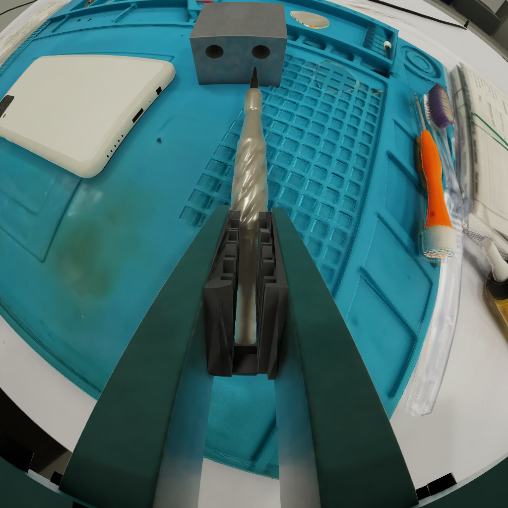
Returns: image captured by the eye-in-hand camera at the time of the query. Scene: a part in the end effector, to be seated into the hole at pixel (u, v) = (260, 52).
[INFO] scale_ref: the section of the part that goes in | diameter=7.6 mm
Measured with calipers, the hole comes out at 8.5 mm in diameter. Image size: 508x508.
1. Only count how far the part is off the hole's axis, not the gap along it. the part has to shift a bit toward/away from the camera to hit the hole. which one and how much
toward, 7.6 mm
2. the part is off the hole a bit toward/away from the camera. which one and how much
away, 7.6 mm
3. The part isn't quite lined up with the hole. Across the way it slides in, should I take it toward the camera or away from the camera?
toward
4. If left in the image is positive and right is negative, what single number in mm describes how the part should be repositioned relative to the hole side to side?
-2.4 mm
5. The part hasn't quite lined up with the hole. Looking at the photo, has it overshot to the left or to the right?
It has overshot to the left.
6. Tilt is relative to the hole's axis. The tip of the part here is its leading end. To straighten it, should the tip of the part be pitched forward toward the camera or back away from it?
The tip should be pitched back away from the camera.
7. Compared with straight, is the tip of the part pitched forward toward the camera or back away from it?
The tip is pitched forward toward the camera.
